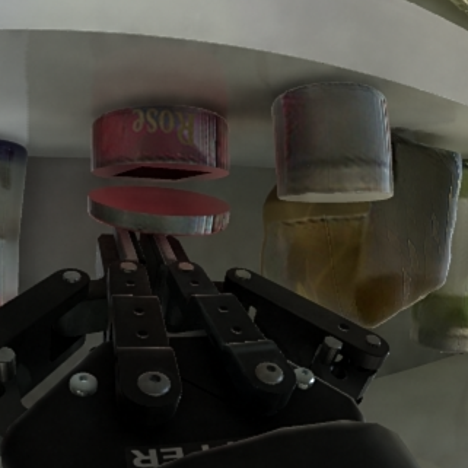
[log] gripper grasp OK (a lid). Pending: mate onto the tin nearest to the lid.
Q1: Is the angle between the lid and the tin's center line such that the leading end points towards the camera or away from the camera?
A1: towards
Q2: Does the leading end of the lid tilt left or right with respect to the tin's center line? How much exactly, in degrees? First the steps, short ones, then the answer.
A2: Leading end at x=159, y=198
10 mm back along its center line: x=157, y=219
If it were straight, that would be at x=159, y=220
The difference has a component of 1.8 px left
At about 2.17 px/mm, that's 1.8 / 2.17 = 0.8 mm
Its rear end leans asin(0.8 / 10) = 5° that way, so its leading end points right
So: 5° right
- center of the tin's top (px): x=160, y=174
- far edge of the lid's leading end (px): x=161, y=187
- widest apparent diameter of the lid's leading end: 143 px
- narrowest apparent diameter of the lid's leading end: 27 px
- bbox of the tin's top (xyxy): [91, 163, 229, 182]
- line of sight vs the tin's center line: 82°
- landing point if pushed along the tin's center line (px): x=159, y=172
